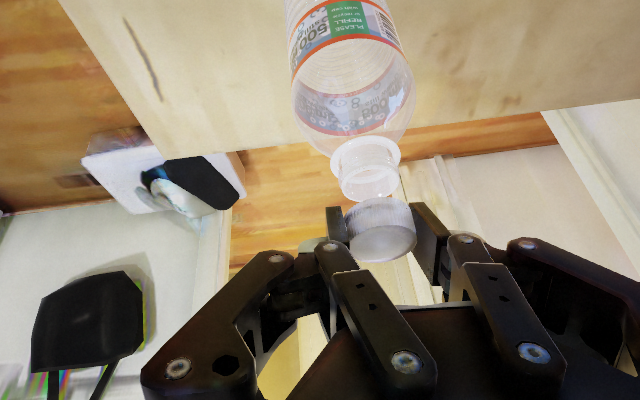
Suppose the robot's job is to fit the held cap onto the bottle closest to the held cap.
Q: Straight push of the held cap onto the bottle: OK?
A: Not yet. Tilt the held cap's rear end 5° away from the camera, pivoting on its leading end. Move the held cap 12.0 mm toward the camera. Then push it straight on.
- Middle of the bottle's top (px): (370, 185)
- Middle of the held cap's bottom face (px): (376, 218)
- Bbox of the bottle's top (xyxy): [341, 167, 399, 202]
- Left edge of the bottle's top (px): (341, 191)
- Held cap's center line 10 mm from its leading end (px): (380, 236)
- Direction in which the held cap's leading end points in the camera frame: [-0.07, -0.77, 0.64]
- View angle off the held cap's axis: 54°
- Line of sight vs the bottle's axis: 54°
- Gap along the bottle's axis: 9.3 mm
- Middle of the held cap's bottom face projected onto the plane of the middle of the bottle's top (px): (373, 201)
